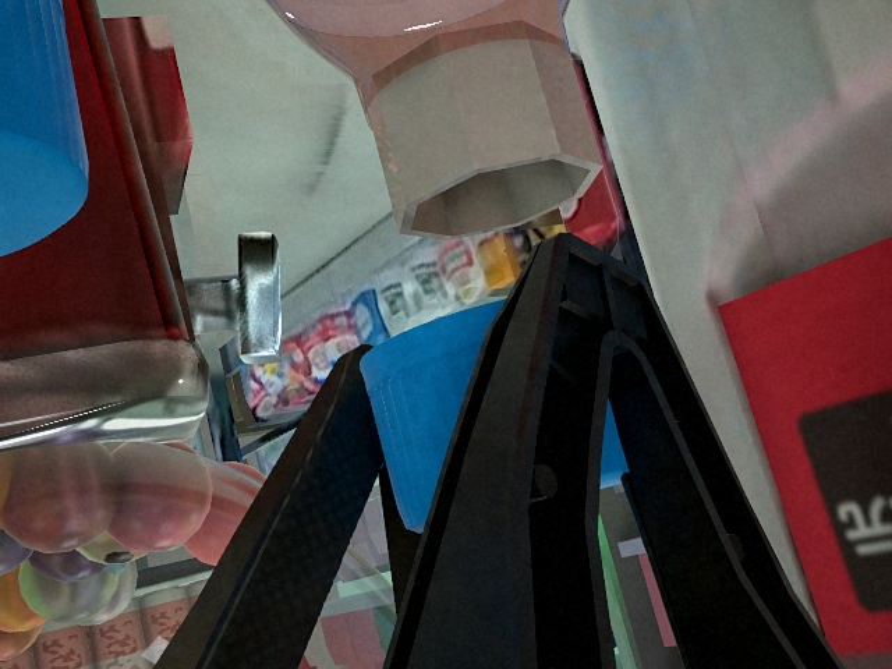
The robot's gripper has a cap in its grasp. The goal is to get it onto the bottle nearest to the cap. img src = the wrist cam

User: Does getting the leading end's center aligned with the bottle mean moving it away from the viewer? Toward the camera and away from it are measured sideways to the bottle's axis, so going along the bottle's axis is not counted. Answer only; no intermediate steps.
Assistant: Yes
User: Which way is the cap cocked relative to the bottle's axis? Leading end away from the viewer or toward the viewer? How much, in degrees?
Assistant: 0°
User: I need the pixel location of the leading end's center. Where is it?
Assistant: x=494, y=332
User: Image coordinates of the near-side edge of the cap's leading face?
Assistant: x=483, y=304
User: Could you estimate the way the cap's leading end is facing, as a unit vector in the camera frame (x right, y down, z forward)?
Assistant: [-0.24, -0.95, 0.20]
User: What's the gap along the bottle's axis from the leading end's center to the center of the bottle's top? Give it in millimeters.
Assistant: 16.0 mm
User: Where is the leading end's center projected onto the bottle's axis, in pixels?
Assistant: x=534, y=327
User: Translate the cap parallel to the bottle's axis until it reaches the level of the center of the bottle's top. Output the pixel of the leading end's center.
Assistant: x=459, y=201
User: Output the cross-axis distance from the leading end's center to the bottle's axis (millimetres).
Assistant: 5.8 mm
